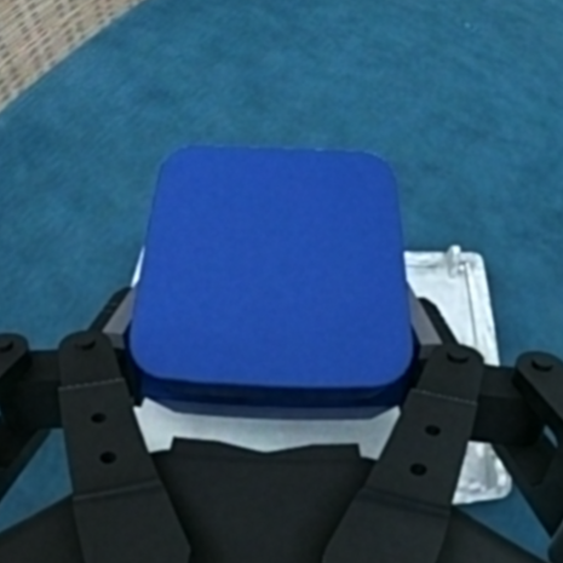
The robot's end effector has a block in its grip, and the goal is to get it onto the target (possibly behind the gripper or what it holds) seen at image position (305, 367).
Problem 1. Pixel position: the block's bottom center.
x=275, y=325

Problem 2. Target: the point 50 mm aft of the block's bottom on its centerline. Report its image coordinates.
x=273, y=265

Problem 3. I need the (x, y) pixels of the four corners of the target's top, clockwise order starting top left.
x=138, y=235, x=481, y=251, x=514, y=496, x=84, y=478

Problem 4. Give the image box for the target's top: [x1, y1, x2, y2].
[84, 235, 514, 496]

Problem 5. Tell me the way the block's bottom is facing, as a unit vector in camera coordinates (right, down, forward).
[-0.06, 0.58, 0.81]

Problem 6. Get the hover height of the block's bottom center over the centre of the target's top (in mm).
16 mm

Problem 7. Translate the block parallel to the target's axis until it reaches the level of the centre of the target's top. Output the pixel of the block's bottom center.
x=276, y=341

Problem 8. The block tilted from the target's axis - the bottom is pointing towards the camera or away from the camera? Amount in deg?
away, 5°

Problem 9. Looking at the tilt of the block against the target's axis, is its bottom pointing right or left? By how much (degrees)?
left, 1°

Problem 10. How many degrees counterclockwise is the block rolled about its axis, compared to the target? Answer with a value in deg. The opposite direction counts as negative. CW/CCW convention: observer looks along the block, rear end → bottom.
+2

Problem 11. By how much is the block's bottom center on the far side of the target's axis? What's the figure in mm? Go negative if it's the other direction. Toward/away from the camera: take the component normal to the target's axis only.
+10

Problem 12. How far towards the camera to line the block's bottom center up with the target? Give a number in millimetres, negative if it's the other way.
+10

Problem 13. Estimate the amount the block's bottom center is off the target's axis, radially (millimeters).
15 mm
